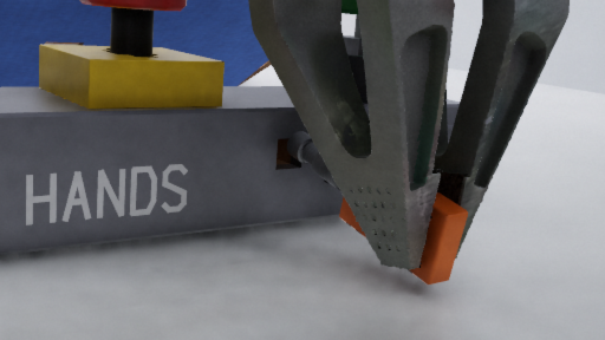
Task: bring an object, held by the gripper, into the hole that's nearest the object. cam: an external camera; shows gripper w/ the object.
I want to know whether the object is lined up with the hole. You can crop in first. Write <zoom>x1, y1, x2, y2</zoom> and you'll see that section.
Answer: <zoom>250, 90, 370, 210</zoom>
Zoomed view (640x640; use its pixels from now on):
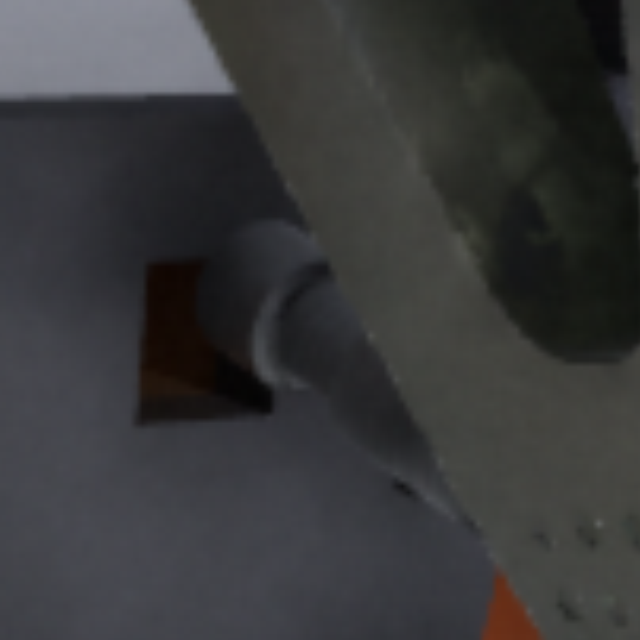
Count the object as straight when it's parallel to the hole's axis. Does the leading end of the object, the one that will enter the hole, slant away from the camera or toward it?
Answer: toward
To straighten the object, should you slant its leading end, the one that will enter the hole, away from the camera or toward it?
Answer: away
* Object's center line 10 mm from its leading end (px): (352, 354)
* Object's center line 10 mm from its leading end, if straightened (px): (354, 319)
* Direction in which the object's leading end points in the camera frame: [-0.56, -0.41, 0.72]
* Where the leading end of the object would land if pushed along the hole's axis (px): (210, 269)
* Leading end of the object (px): (248, 282)
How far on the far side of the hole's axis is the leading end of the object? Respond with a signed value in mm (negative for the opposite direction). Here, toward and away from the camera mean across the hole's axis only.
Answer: -1.7
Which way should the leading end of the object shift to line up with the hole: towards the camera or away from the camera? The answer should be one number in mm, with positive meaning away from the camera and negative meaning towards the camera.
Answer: 1.7
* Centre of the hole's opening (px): (210, 339)
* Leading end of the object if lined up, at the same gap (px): (248, 353)
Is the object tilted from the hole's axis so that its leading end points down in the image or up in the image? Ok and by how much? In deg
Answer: Up, 11°
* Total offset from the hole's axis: 4.1 mm
